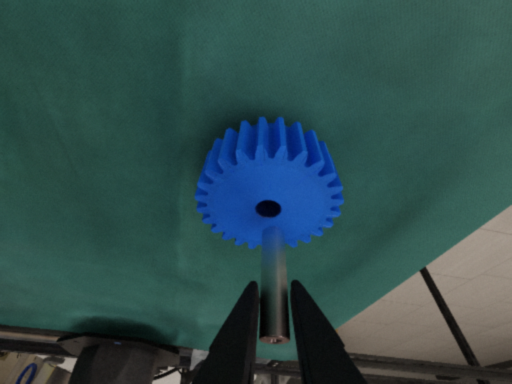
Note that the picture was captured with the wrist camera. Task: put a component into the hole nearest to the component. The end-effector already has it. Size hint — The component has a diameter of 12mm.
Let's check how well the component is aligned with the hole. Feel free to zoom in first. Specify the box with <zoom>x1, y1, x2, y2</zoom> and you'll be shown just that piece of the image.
<zoom>200, 160, 350, 310</zoom>
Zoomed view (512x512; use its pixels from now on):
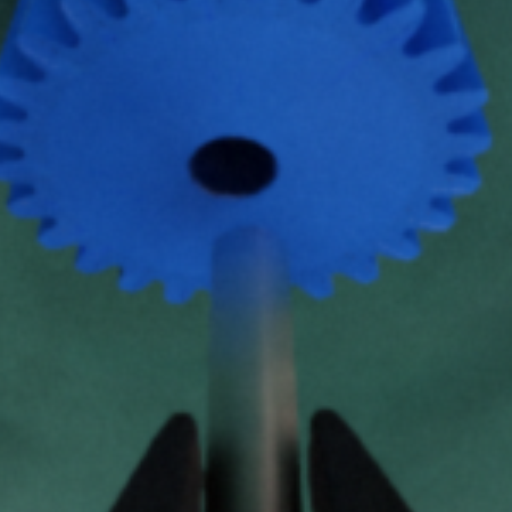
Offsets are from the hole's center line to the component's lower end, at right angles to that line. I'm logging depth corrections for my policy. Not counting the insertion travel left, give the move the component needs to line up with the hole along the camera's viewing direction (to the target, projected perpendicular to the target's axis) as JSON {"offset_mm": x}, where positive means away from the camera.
{"offset_mm": -6.2}
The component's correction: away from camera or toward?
Toward the camera.
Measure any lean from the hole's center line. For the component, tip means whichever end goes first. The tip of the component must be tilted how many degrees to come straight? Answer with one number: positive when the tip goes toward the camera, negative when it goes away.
-3°
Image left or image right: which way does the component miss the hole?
Image right
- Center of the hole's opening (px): (232, 169)
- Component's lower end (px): (249, 247)
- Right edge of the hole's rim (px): (274, 168)
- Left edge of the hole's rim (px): (190, 169)
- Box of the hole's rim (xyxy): [190, 139, 274, 196]
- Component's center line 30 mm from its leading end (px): (252, 439)
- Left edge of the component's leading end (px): (211, 247)
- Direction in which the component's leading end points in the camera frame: [0.04, -0.71, 0.70]
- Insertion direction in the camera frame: [0.04, -0.68, 0.74]
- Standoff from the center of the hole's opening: 10.9 mm
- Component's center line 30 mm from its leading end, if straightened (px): (254, 434)
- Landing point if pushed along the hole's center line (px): (248, 194)
